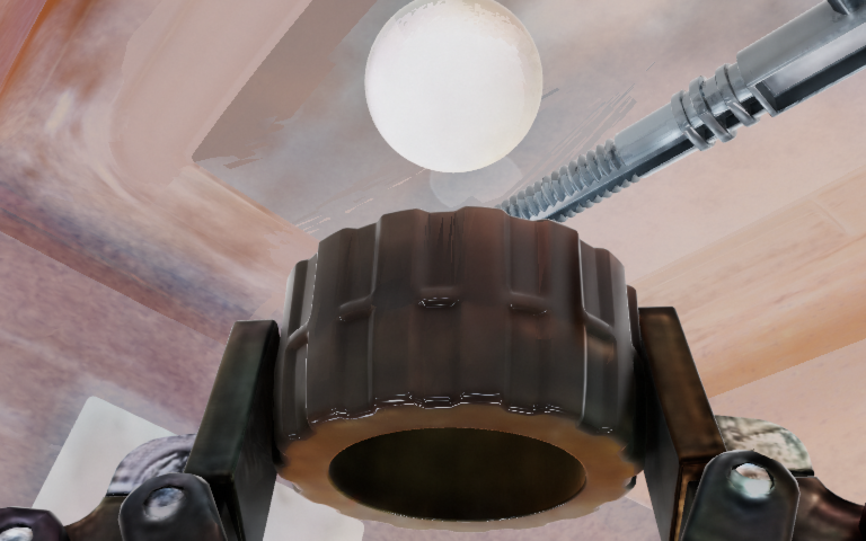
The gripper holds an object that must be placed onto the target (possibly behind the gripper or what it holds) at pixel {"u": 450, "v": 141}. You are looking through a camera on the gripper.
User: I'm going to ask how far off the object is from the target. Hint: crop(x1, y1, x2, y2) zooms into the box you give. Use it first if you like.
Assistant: crop(320, 20, 810, 510)
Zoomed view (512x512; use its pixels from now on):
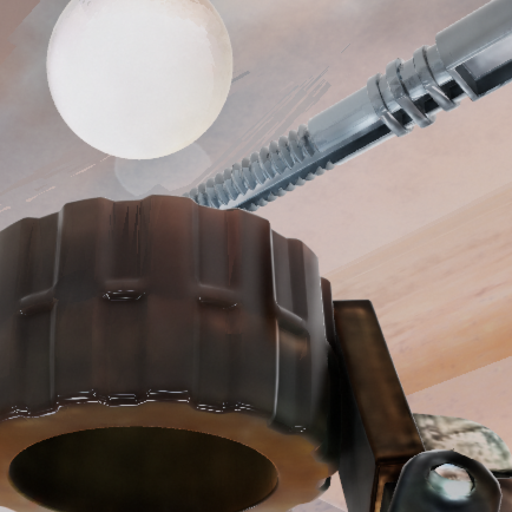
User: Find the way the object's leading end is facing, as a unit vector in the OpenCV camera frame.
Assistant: [0.03, -0.83, 0.55]
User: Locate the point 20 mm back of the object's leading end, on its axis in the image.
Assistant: [143, 410]
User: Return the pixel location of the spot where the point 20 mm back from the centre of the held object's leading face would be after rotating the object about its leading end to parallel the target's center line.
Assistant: [140, 402]
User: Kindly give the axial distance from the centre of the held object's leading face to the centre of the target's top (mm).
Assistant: 34
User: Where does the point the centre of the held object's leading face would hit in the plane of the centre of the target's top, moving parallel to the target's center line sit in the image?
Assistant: [152, 163]
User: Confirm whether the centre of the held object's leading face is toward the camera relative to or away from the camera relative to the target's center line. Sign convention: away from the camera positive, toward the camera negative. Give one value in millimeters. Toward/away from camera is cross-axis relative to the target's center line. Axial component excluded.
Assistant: 9
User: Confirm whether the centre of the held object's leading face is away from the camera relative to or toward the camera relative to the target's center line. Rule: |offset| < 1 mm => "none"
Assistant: Away
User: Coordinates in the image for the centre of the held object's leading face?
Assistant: [145, 301]
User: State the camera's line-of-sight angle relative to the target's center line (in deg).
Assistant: 41
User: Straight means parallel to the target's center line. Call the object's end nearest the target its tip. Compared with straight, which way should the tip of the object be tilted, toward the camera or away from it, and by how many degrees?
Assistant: Away from the camera, 7°
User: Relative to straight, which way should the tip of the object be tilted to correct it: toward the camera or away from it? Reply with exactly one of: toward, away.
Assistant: away
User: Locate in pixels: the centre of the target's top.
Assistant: [135, 126]
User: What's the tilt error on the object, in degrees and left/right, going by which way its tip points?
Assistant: 2° left
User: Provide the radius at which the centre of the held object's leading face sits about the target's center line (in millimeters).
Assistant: 10
